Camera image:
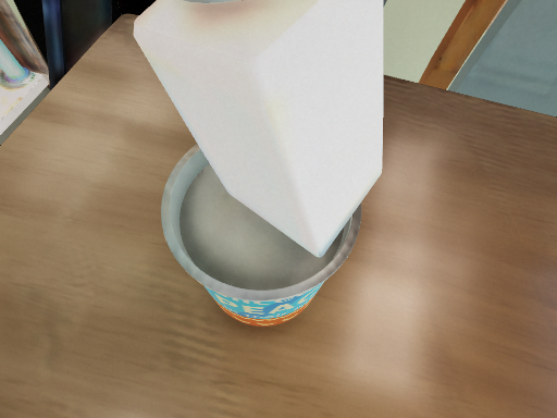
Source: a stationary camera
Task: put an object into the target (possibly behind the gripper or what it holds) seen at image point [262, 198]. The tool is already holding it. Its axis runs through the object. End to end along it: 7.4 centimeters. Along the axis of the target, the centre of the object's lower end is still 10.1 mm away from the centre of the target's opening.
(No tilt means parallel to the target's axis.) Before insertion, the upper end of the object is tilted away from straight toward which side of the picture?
Left
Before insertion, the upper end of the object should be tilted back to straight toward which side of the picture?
Right
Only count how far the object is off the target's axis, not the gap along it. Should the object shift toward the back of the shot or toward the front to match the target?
Toward the front
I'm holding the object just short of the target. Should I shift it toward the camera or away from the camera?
I should shift it toward the camera.
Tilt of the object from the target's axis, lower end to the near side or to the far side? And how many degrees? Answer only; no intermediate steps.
2° to the far side
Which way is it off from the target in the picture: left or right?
Right
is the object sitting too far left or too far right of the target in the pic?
too far right
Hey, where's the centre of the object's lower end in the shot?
[303, 183]
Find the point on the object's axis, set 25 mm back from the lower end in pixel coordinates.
[289, 130]
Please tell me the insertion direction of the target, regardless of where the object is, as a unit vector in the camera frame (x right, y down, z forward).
[-0.04, 0.46, 0.89]
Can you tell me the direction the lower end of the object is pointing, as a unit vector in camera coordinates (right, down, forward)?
[0.21, 0.43, 0.88]
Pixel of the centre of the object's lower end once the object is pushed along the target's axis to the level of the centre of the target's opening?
[300, 199]
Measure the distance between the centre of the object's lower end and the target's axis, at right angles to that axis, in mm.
12.6
